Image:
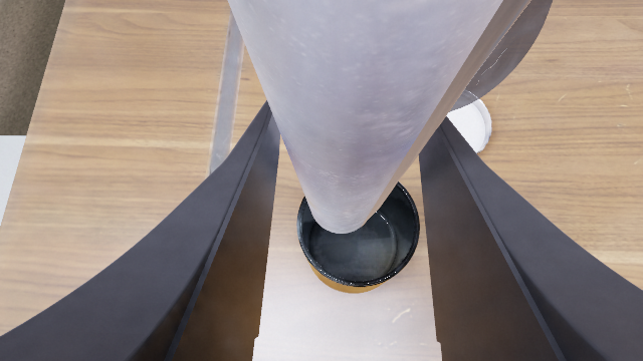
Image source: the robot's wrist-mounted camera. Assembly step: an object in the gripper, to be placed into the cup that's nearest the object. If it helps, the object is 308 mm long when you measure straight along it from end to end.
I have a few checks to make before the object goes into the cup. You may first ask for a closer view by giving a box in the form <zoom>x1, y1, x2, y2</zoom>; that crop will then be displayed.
<zoom>180, 20, 500, 340</zoom>
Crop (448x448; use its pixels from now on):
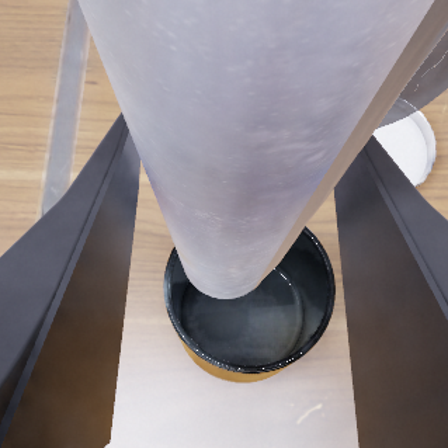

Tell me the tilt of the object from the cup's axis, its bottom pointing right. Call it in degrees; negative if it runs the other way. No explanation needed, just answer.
-0.3

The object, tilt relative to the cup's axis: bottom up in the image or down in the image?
Up

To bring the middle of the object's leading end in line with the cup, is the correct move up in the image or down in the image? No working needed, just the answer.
Down

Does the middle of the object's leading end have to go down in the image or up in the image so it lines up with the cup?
Down
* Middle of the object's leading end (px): (225, 255)
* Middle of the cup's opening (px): (249, 284)
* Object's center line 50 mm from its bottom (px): (228, 237)
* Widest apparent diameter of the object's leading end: 87 px
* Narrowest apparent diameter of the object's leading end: 85 px
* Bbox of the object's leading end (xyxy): [182, 213, 269, 299]
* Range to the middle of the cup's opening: 31.0 cm
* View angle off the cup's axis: 12.6°
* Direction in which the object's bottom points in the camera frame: [0.03, 0.21, 0.98]
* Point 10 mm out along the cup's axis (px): (250, 280)

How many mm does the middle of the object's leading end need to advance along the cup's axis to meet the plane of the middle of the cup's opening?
Hard to tell when looking along the axis: roughly 1 to 33 mm. A look from the side would help.
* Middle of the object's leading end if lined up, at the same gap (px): (250, 280)
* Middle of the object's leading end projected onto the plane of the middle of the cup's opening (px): (225, 259)
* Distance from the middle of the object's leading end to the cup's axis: 18.3 mm
